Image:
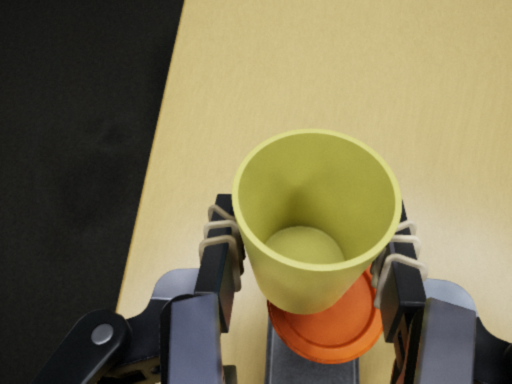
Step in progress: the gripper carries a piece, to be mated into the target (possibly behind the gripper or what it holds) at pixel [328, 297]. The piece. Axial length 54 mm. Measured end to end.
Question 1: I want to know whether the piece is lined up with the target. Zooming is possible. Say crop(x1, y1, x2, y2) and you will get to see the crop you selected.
crop(130, 104, 410, 384)
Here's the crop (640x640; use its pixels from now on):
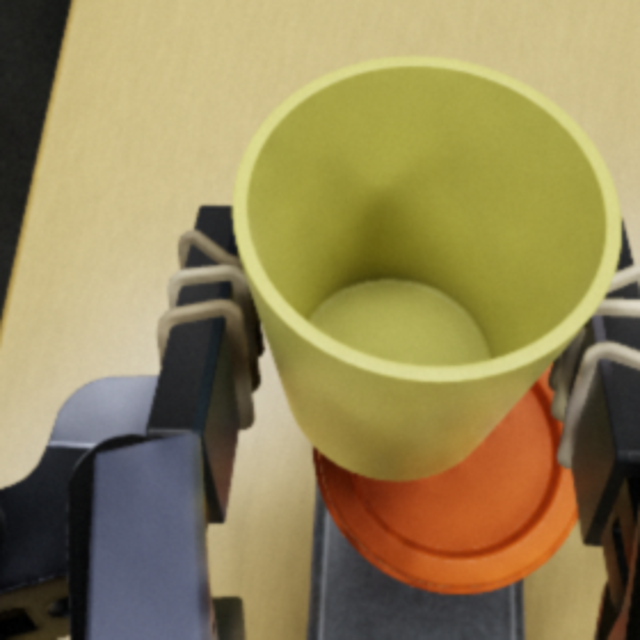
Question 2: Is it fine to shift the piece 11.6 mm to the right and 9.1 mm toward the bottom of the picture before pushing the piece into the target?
No. Tilt the piece's tail end 3 degrees to the left and 12 degrees toward the bottom of the picture, pivoting on its bottom. Then make that move, and push it straight in.
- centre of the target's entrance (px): (452, 442)
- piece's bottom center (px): (391, 374)
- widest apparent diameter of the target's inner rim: 224 px
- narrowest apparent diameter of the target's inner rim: 210 px
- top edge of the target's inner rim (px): (445, 336)
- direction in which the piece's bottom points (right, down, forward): [0.03, 0.55, 0.84]
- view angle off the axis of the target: 8 degrees
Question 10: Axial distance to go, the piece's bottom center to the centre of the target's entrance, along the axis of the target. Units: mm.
Can't tell exactly when looking along the axis: about 14 to 33 mm. A side view would settle it.
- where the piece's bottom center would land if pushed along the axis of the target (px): (387, 393)
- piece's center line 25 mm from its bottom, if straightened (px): (396, 342)
